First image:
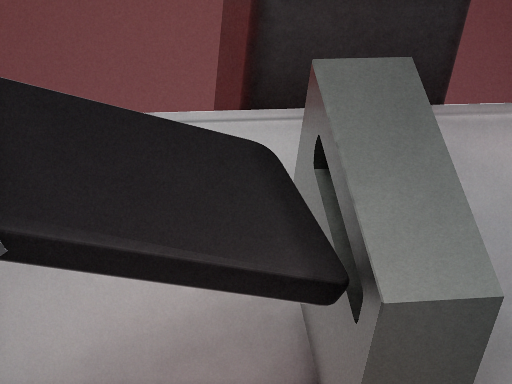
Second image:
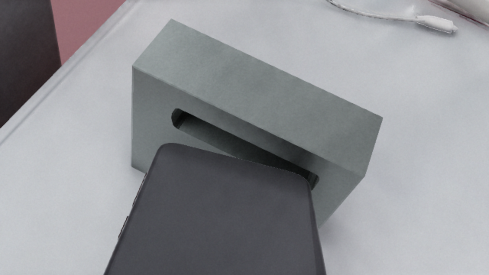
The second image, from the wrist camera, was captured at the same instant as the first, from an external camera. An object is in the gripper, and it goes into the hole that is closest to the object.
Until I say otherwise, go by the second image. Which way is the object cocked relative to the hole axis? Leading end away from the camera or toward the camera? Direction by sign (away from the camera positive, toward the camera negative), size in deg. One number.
+31
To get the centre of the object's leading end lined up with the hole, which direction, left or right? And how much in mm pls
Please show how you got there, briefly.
Leading end at [233, 165], hole at [242, 150]
Gap along the axis ≈ 10.8 mm
Pushed straight in, it lands at [242, 149]
Its miss has a component of 1.1 px left
Scale that way ≈ 1.99 px/mm
Offset = 1.1 / 1.99 = 0.6 mm
So: 0.6 mm right
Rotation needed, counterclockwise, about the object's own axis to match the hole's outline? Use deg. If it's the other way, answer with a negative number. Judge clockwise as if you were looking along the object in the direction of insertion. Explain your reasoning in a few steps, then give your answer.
Across its leading end, its midline runs from [168, 149] to [296, 181]
Matched to the hole, that would run from [169, 146] to [295, 184]
So it's rolled about 3° counterclockwise
So: -3
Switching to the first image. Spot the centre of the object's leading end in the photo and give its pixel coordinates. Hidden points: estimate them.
[305, 223]
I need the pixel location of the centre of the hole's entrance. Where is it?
[336, 223]
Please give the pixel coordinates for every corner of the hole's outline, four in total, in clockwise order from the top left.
[317, 129], [364, 294], [356, 328], [312, 163]
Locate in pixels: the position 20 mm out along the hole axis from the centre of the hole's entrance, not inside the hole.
[280, 226]
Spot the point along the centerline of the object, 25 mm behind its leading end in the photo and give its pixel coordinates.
[252, 212]
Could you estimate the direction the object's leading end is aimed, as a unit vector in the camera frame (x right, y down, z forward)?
[0.75, 0.16, 0.64]
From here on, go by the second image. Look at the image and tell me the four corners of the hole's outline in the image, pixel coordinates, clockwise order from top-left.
[172, 105], [321, 177], [310, 193], [170, 125]
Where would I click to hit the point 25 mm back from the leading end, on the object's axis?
[231, 193]
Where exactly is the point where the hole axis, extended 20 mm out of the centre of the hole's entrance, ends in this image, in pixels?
[226, 180]
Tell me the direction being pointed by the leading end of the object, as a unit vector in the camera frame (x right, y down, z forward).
[0.02, -0.43, 0.90]
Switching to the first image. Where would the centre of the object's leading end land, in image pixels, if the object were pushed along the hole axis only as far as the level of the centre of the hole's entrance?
[336, 221]
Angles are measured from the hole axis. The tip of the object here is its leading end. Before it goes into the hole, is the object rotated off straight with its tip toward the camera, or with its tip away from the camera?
It's rotated with its tip away from the camera.
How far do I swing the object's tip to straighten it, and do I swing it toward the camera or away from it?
31°, toward the camera
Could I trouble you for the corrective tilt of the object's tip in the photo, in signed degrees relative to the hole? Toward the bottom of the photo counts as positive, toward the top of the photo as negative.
-10°
